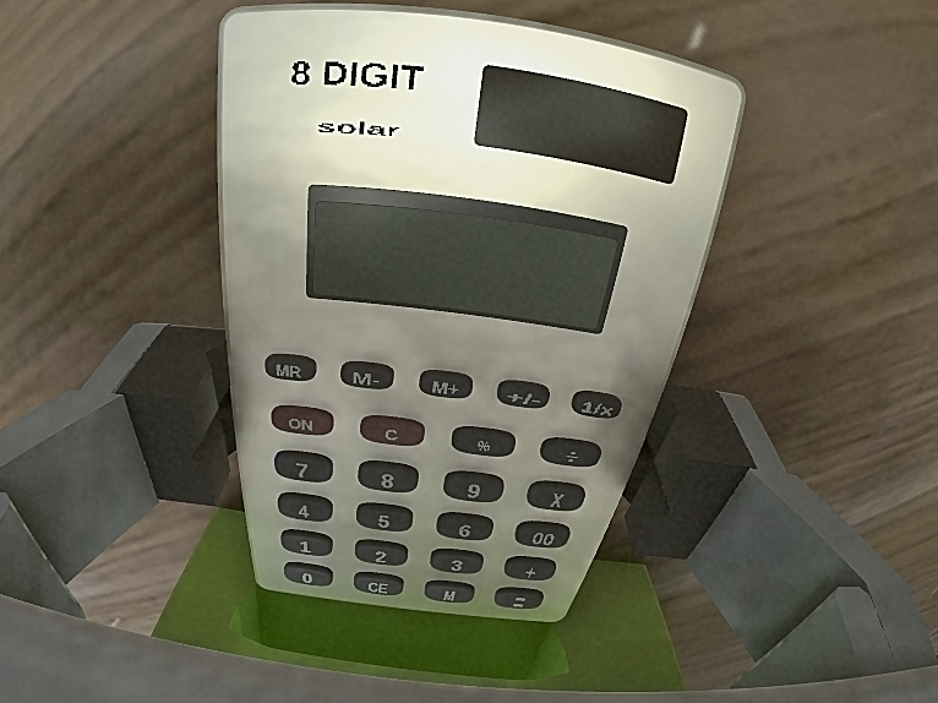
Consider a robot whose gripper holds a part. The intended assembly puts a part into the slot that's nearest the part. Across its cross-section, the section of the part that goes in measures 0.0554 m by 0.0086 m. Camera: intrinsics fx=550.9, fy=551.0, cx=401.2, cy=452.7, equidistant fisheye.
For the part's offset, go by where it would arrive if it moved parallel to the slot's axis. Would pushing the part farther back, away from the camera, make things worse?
Yes

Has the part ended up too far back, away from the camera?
Yes

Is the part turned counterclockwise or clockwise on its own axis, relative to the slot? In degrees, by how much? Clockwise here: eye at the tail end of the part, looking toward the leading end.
0°

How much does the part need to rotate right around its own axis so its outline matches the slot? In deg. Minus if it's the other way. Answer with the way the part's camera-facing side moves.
0

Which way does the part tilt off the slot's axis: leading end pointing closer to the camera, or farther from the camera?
Farther

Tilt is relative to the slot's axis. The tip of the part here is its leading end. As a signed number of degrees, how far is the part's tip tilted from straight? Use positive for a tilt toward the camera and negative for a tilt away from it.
-5°

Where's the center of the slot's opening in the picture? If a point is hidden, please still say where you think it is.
(402, 636)

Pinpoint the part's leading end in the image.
(408, 598)

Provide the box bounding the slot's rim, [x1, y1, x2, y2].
[229, 584, 567, 680]

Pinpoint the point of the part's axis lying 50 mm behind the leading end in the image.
(455, 338)

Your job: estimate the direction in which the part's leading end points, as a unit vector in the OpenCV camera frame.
[-0.11, 0.79, 0.60]

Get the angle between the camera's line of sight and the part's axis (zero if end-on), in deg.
38°

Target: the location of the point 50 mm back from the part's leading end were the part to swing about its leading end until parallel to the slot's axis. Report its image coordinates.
(457, 326)

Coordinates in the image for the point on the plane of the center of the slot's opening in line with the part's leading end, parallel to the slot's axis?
(404, 617)
